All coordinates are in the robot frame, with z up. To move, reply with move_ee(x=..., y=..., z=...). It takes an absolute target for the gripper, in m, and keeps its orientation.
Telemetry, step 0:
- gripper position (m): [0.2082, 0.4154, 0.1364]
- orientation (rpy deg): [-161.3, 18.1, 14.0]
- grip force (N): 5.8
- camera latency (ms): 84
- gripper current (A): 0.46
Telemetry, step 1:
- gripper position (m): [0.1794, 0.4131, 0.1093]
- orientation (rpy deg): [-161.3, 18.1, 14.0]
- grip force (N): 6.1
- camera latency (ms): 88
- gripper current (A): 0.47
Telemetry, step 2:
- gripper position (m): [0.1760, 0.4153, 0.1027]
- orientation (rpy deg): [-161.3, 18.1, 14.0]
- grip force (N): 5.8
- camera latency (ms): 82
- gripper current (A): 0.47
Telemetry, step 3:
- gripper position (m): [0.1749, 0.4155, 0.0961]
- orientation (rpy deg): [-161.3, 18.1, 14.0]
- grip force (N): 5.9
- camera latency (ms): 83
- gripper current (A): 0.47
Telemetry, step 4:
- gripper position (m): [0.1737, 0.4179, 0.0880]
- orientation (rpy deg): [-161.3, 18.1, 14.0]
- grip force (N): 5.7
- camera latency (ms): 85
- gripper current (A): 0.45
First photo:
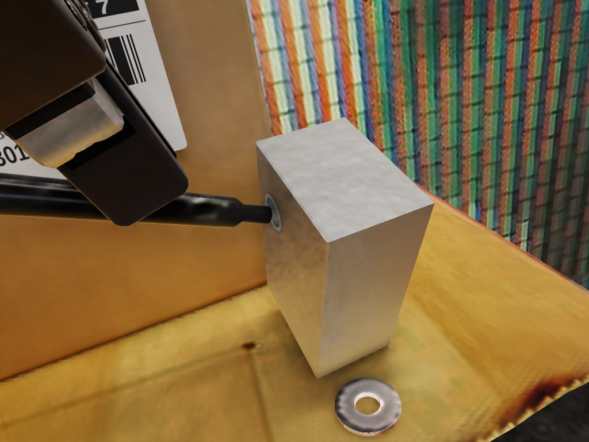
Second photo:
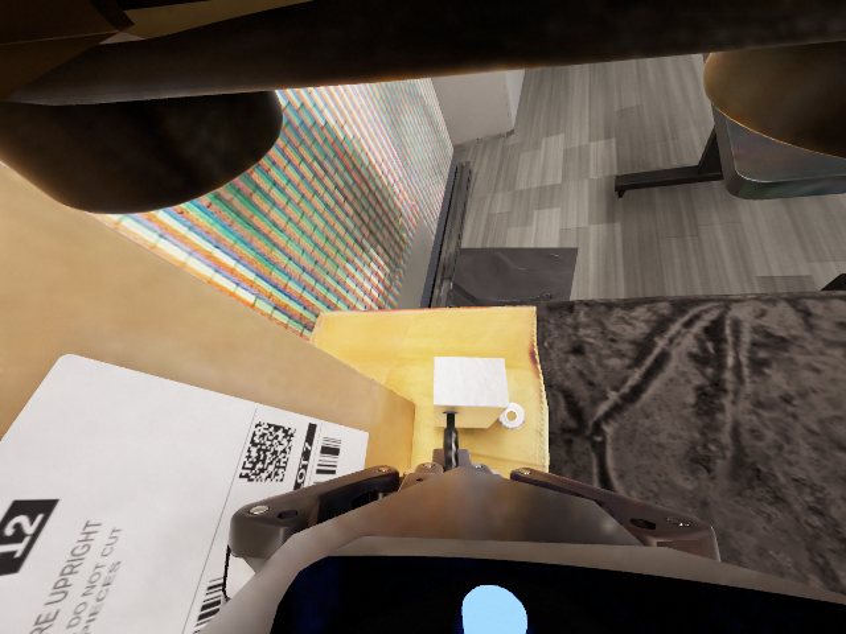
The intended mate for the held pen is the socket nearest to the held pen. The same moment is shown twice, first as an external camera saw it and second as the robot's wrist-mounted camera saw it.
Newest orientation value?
[-161.3, 18.1, 14.0]

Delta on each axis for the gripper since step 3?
[-0.0012, 0.0024, -0.0081]
